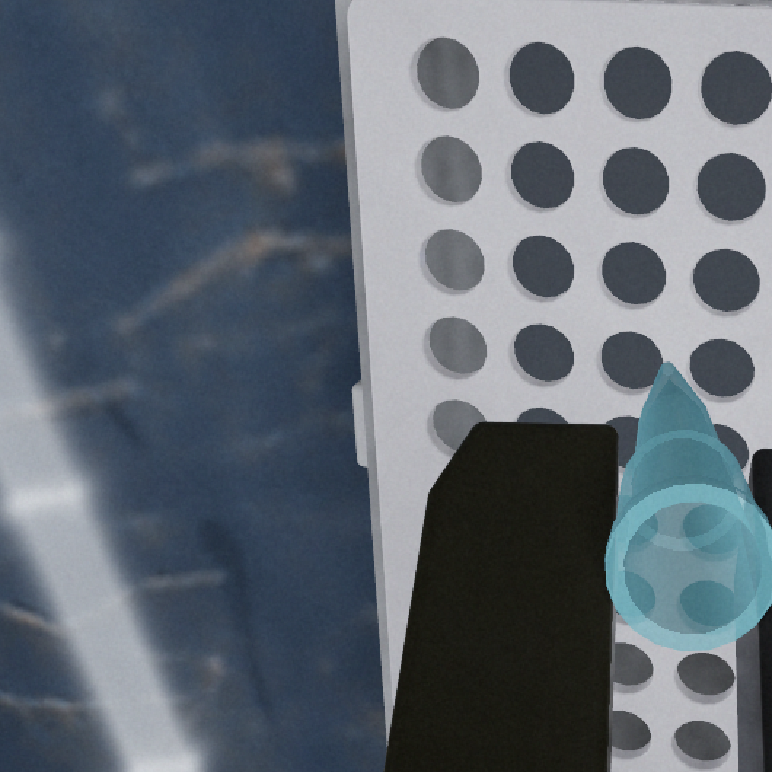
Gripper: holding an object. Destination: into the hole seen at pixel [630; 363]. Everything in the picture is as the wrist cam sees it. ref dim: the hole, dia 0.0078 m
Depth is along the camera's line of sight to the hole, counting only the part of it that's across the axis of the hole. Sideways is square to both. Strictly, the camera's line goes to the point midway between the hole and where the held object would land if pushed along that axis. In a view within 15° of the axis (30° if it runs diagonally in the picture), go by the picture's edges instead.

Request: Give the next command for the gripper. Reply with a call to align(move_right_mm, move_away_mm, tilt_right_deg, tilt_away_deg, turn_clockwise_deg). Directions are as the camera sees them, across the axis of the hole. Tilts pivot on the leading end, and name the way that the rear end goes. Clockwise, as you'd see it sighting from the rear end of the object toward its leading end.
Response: align(-4.1, 2.8, -4, 15, 0)
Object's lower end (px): [667, 368]
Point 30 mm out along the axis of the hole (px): [567, 473]
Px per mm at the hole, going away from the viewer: 8.0
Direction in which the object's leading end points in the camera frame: [-0.02, -0.16, 0.99]
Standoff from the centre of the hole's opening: 3 mm
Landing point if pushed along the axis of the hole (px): [671, 360]
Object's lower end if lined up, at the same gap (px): [625, 372]
